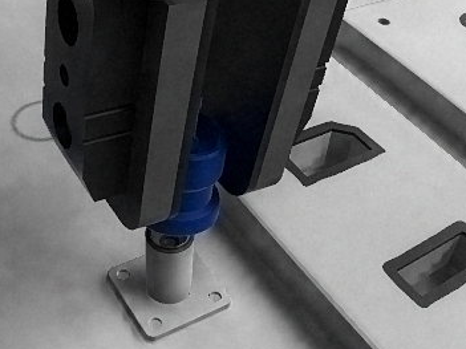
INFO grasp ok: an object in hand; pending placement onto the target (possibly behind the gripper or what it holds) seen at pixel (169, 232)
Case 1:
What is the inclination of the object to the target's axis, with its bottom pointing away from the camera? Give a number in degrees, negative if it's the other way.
-6
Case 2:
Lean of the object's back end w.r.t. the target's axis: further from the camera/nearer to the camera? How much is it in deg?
Further, 6°
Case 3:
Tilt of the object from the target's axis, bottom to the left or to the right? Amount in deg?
Left, 4°
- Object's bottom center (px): (174, 207)
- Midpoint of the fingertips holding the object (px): (179, 136)
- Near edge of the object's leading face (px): (173, 238)
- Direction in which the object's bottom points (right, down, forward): [-0.18, 0.86, 0.49]
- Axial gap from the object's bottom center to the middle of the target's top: 6.1 mm
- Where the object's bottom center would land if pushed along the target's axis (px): (173, 232)
